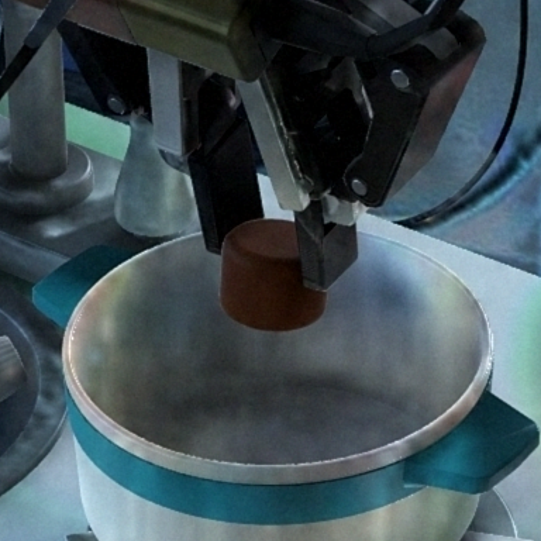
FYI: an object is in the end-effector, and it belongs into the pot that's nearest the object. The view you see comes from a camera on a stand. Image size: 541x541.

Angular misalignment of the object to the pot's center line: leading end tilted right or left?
Left

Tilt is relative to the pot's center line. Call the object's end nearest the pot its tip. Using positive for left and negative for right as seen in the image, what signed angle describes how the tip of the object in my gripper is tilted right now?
5°

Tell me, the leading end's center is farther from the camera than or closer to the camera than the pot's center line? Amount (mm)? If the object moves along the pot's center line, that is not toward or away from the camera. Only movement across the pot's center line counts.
Closer, 0.4 mm

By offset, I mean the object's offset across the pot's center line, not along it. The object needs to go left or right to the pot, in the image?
Right

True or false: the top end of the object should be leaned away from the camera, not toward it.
False

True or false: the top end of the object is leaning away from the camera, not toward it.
True

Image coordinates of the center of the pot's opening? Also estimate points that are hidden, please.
(277, 338)

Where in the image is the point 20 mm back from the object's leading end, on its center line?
(276, 249)

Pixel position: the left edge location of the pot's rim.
(70, 343)

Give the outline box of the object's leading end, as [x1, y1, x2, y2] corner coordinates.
[222, 288, 322, 335]

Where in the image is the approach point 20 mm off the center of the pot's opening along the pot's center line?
(276, 281)

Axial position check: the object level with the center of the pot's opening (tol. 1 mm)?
No

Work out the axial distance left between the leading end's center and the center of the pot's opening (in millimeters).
9.8 mm

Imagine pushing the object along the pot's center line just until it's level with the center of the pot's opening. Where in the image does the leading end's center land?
(272, 339)
